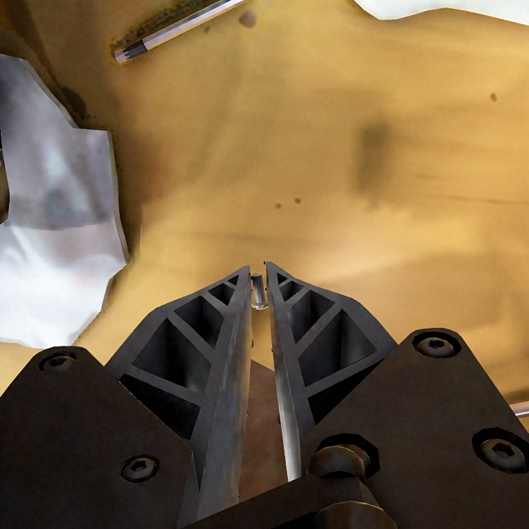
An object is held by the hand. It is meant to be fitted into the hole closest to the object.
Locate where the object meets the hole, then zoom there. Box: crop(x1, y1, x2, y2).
crop(170, 220, 410, 460)
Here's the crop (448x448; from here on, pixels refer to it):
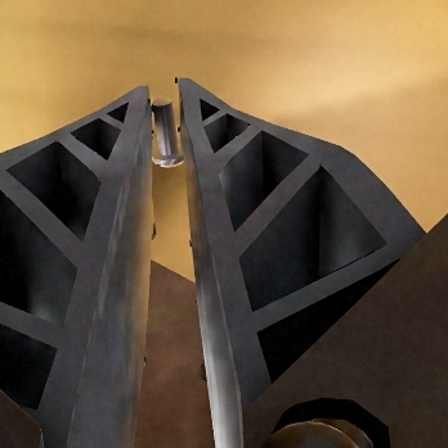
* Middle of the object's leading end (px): (171, 163)
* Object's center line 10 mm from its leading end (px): (161, 98)
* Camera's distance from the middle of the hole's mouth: 13.0 cm
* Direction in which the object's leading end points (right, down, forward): [0.14, 0.93, 0.35]
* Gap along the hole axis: 28 mm
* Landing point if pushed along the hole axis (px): (195, 335)
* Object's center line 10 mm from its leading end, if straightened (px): (161, 95)

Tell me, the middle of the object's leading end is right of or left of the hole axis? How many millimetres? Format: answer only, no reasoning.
Left, 3 mm

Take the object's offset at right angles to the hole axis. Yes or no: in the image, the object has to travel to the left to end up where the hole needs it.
No

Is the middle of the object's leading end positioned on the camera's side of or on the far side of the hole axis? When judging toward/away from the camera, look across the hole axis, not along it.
Far side

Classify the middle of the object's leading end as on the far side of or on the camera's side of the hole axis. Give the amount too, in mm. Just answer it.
Far side, 10 mm

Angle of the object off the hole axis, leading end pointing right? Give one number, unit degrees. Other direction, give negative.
+0.7

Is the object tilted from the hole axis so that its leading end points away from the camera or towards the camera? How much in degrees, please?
Away, 6.1°

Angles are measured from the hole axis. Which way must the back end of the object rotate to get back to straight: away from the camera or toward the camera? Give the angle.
Away from the camera, 6.1°
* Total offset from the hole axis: 10 mm
